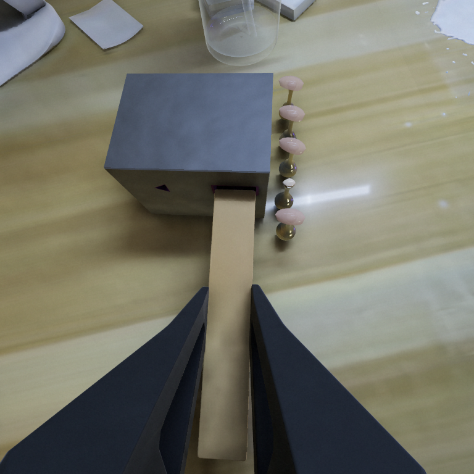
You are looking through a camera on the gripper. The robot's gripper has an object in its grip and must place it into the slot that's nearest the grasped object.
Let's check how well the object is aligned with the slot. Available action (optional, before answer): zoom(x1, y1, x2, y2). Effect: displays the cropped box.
zoom(130, 110, 330, 310)
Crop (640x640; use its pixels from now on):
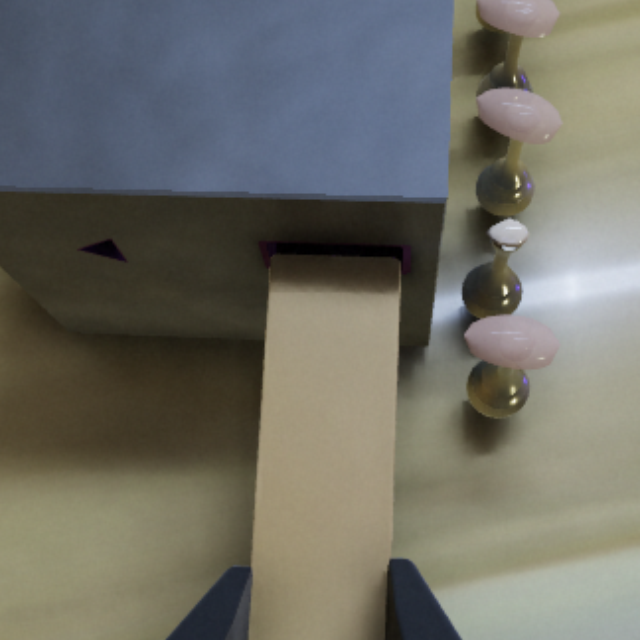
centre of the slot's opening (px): (335, 257)
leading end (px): (336, 263)
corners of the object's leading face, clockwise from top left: (270, 252), (401, 256), (399, 274), (275, 270)
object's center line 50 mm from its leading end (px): (320, 599)
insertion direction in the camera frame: [0.07, -0.96, 0.28]
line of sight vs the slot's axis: 63.2°
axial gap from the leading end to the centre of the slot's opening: 1.1 mm
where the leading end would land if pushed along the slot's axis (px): (337, 257)
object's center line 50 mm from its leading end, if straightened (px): (311, 599)
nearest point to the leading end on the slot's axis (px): (335, 264)
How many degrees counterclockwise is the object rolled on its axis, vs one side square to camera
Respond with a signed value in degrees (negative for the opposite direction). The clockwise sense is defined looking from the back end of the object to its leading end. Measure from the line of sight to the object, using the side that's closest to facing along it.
3.1
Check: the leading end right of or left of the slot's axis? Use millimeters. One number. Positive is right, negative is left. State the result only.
0.2
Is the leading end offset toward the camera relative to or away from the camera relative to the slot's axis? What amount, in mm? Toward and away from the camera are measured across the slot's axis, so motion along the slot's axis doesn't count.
toward, 0.2 mm
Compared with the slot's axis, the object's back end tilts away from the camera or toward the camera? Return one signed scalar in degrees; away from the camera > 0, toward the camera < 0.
5.3
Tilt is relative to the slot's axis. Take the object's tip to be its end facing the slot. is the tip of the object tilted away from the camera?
no
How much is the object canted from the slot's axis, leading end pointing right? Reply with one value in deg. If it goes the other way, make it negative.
-1.4
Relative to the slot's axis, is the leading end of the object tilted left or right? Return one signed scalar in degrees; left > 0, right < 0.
1.4
